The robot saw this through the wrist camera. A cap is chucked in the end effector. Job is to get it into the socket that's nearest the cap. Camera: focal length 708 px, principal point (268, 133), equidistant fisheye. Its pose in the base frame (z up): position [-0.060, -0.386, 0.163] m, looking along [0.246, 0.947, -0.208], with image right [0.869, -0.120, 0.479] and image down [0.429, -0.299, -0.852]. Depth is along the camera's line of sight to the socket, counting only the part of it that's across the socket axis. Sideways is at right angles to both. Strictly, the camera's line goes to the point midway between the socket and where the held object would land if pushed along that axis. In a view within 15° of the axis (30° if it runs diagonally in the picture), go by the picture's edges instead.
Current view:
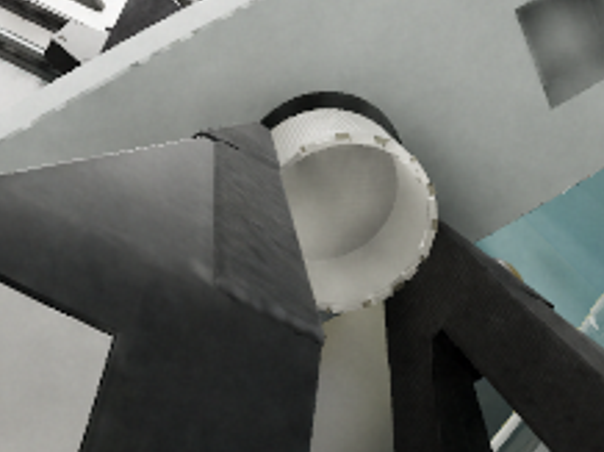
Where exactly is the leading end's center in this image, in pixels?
(322, 187)
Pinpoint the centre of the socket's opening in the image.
(323, 173)
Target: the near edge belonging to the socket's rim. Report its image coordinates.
(285, 101)
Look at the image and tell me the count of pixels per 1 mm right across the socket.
5.5
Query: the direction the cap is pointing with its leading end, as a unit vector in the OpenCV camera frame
[-0.13, -0.29, 0.95]
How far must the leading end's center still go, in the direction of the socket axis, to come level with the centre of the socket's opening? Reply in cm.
0.3 cm
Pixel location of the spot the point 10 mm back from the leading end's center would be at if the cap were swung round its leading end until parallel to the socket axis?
(333, 209)
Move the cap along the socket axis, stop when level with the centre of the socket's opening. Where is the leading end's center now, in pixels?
(319, 181)
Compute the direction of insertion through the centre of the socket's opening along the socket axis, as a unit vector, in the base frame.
[0.00, 1.00, 0.00]
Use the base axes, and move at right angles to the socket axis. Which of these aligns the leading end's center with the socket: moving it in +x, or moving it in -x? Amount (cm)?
0.0 cm
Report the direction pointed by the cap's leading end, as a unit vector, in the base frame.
[0.00, 1.00, -0.02]
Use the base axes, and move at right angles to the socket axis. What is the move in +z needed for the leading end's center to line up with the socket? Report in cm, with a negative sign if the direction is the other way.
0.2
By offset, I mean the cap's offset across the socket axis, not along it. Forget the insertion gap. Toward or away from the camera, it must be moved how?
Toward the camera
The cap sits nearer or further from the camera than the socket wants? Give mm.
Further, 1 mm.
